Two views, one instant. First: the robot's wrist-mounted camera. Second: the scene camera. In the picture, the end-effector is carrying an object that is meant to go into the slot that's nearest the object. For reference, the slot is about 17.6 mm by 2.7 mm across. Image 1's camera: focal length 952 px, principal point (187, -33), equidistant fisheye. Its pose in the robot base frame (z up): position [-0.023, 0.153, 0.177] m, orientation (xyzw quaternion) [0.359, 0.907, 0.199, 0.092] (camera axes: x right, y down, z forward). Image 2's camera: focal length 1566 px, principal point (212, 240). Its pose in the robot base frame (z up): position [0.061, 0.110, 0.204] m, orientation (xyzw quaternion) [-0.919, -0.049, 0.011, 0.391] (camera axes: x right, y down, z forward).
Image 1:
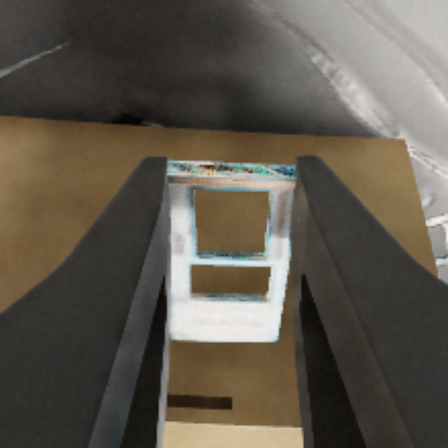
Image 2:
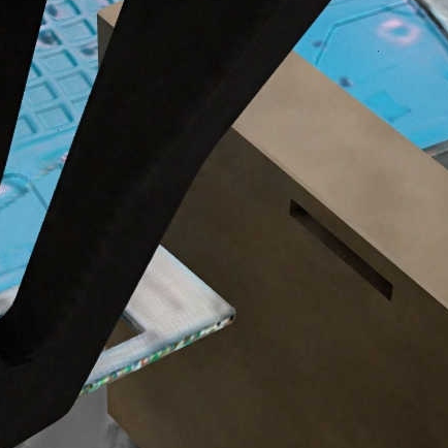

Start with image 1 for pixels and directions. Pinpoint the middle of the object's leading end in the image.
(223, 339)
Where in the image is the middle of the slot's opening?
(177, 400)
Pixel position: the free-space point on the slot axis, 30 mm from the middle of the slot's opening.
(185, 269)
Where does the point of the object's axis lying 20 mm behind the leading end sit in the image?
(230, 257)
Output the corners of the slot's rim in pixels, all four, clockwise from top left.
(123, 390), (232, 397), (232, 410), (121, 403)
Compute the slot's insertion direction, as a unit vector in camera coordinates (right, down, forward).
[-0.04, 0.90, 0.43]
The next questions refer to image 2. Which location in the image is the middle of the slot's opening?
(339, 248)
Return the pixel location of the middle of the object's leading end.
(192, 274)
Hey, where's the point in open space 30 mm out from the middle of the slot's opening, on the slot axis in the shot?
(128, 368)
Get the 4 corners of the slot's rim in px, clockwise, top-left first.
(290, 197), (393, 285), (390, 301), (289, 214)
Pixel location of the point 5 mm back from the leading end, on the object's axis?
(157, 289)
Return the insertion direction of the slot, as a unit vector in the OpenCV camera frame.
[0.78, -0.42, 0.46]
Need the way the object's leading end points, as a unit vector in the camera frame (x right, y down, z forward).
[0.76, -0.31, 0.57]
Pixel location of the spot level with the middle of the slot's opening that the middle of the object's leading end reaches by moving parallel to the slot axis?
(304, 213)
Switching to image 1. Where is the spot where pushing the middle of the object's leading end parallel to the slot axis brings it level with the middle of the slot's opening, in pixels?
(216, 406)
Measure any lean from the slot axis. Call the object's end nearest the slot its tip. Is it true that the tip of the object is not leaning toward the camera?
Yes
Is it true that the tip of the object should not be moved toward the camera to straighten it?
No
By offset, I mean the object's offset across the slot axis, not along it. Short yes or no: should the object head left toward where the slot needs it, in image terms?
Yes
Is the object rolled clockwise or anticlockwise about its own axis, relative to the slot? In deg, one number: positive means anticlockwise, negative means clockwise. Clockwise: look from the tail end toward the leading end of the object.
1
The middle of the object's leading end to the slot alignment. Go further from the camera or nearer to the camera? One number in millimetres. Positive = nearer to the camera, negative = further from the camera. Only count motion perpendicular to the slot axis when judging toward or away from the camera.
-1
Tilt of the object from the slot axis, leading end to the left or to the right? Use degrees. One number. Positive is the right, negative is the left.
1
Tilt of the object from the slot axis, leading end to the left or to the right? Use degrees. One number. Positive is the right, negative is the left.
1
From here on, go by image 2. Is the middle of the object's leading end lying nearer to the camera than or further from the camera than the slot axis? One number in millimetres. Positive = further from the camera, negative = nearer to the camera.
3
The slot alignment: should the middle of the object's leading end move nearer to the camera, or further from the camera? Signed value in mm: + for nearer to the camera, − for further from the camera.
3
